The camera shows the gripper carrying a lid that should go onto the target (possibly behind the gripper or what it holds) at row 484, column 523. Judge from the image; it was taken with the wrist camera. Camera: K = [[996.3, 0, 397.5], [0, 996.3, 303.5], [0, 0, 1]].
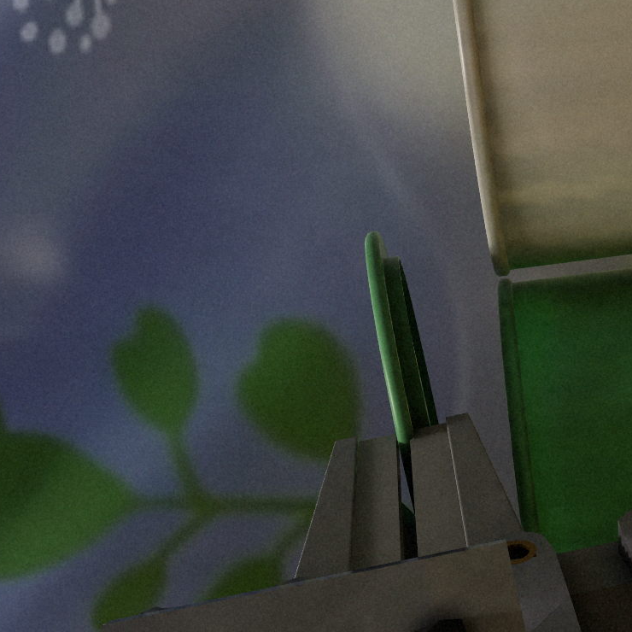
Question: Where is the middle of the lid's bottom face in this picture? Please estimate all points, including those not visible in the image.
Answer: (431, 409)

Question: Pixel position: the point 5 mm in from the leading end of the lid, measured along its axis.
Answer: (410, 413)

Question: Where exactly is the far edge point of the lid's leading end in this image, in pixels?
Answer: (437, 415)

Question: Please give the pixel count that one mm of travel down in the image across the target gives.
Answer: 4.1

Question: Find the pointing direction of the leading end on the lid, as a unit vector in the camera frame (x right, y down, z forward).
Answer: [0.98, -0.21, -0.04]

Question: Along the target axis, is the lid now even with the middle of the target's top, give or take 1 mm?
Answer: no

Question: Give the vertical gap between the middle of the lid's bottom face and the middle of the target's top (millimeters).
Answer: 18.8 mm

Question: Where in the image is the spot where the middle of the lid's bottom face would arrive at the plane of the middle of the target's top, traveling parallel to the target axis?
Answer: (511, 400)

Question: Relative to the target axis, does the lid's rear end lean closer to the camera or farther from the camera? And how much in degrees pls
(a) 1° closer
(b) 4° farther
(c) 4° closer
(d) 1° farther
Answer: c

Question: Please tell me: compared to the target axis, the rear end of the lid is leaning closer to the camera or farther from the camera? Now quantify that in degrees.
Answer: closer, 4°

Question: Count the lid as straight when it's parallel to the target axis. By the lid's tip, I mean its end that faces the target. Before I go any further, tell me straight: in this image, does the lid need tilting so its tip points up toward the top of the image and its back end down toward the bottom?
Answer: No

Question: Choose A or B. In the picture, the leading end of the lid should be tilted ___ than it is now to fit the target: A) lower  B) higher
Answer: A

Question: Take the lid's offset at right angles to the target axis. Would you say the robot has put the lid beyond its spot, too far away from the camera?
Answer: No
